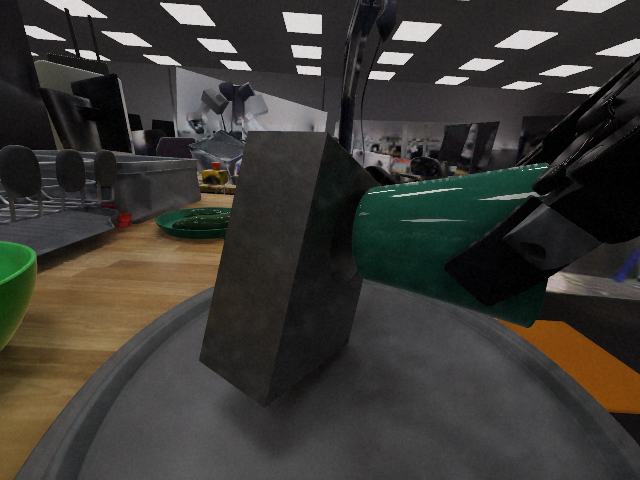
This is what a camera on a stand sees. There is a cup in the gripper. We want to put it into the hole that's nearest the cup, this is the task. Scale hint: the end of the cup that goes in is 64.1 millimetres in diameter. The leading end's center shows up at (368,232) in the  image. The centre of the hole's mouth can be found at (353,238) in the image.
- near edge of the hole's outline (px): (332,234)
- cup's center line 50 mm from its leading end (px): (456,240)
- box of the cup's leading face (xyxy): [349, 189, 383, 275]
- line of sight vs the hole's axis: 69 deg
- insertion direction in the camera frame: [-0.85, -0.22, 0.48]
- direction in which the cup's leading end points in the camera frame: [-0.84, -0.10, 0.54]
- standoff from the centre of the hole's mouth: 11.0 mm
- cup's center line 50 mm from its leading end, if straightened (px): (455,251)
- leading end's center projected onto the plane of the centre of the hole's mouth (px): (353,229)
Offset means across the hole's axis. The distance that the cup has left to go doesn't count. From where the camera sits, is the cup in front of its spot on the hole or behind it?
in front
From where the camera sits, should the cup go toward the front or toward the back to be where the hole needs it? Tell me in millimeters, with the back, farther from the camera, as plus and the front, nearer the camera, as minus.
+4.2 mm
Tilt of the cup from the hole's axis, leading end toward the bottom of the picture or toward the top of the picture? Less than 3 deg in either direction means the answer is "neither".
down
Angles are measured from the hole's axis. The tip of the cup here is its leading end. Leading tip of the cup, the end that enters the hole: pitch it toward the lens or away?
Toward the lens
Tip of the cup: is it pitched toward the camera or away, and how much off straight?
Away, 4°
